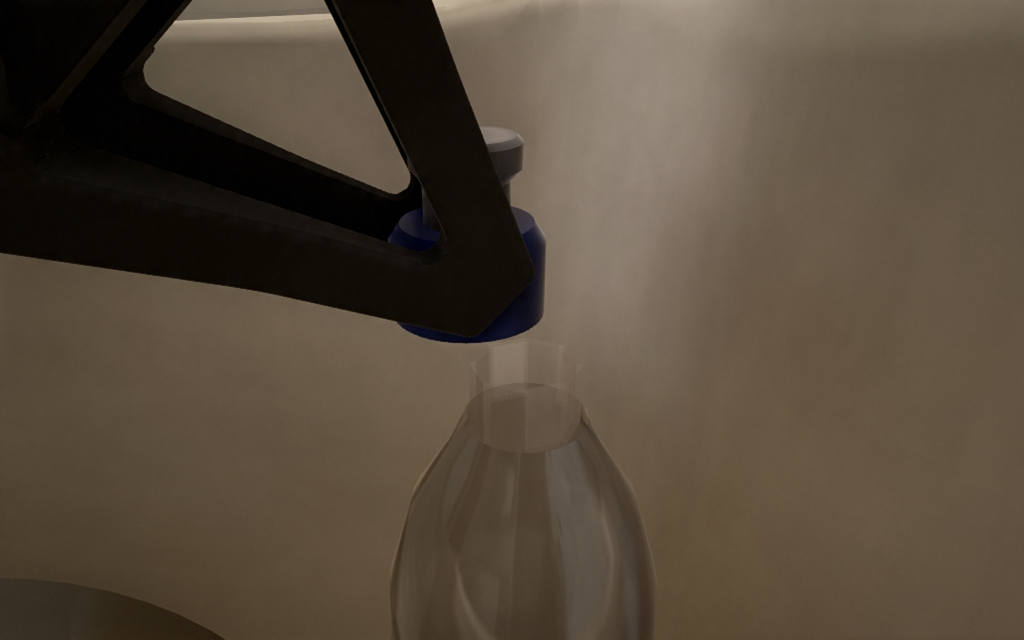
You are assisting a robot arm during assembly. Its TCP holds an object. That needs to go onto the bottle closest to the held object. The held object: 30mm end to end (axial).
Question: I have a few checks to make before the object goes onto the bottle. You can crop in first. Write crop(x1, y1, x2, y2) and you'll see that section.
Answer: crop(250, 160, 620, 530)
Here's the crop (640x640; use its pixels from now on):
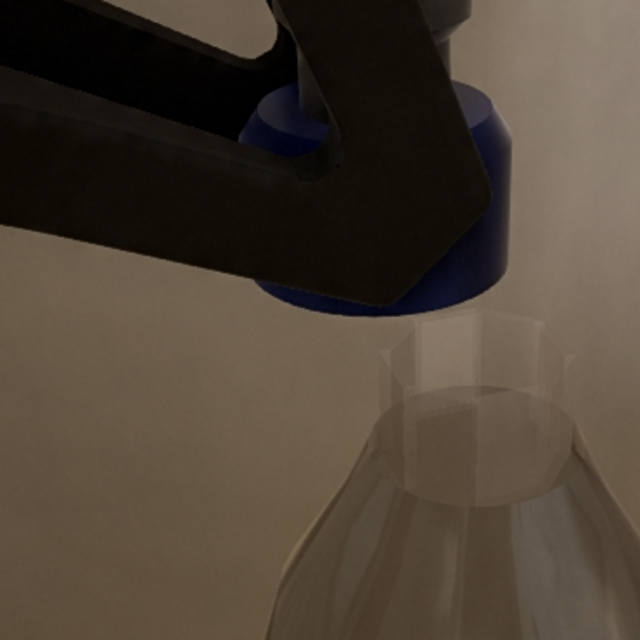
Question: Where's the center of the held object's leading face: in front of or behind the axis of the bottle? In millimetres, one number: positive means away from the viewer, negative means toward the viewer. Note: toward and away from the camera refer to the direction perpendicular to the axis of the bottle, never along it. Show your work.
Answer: Bottom at [379, 256], bottle at [477, 352]
Gap along the axis ≈ 12.0 mm
Pushed straight on, it lands at [381, 359]
Its miss has a component of 6.6 px toward the viewer
Scale that way ≈ 4.61 px/mm
Offset = 6.6 / 4.61 = 1.4 mm
So: -1.4
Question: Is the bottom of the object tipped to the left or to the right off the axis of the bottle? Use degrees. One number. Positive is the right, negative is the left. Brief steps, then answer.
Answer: Bottom at [379, 256]
10 mm back along its center line: [377, 163]
If it were straight, that would be at [376, 163]
The difference has a component of 0.2 px to the right
At about 10.23 px/mm, that's 0.2 / 10.23 = 0.0 mm
Its tail end leans asin(0.0 / 10) = 0° that way
So: 0
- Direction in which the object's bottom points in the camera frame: [-0.01, 0.90, 0.44]
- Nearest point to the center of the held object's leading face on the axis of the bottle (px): [479, 250]
